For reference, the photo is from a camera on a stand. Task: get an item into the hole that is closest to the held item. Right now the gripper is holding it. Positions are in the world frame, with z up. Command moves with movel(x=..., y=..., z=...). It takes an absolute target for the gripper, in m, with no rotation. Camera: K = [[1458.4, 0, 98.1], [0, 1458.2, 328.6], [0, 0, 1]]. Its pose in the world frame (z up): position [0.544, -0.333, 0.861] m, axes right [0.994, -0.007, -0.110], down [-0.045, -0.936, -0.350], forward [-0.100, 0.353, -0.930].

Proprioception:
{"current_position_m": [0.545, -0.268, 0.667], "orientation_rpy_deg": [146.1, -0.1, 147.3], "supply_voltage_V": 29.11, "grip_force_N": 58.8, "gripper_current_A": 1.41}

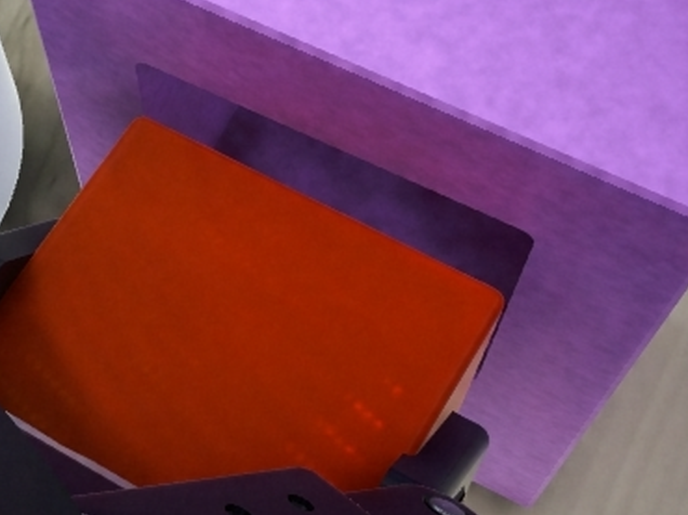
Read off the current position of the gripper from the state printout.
[0.545, -0.268, 0.667]
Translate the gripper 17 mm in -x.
movel(x=0.528, y=-0.268, z=0.667)
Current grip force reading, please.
58.8 N
